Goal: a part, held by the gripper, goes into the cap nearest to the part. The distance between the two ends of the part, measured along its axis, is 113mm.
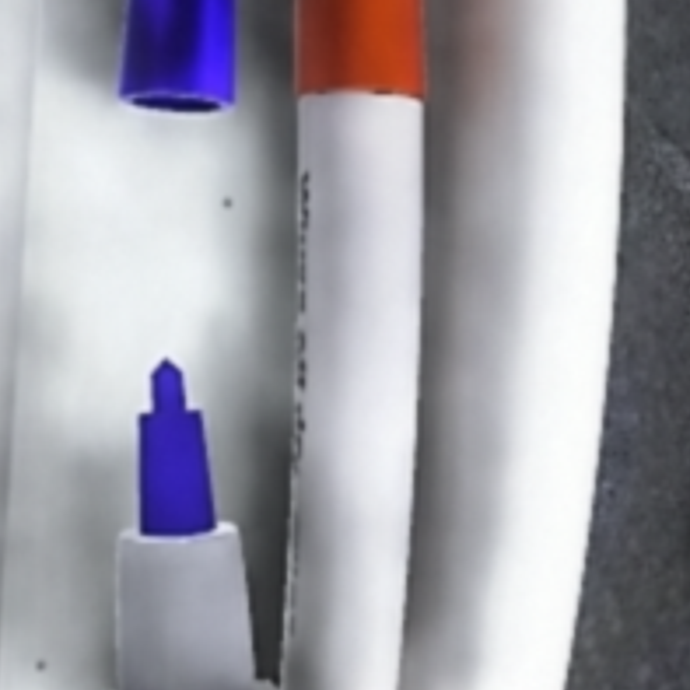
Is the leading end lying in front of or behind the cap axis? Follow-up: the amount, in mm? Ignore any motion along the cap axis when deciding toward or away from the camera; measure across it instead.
Hard to tell from this view: probably between 14 mm in front and 2 mm in front. I'd look again from closer, or from another side.

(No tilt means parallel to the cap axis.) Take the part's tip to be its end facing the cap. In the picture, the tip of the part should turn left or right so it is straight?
right

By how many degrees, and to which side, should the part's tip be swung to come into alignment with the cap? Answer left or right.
9 degrees, right
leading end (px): (165, 357)
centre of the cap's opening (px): (176, 103)
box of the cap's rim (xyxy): [130, 95, 220, 111]
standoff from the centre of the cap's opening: 33 mm
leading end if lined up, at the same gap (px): (160, 354)
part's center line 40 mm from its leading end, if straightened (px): (139, 664)
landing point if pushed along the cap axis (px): (182, 94)
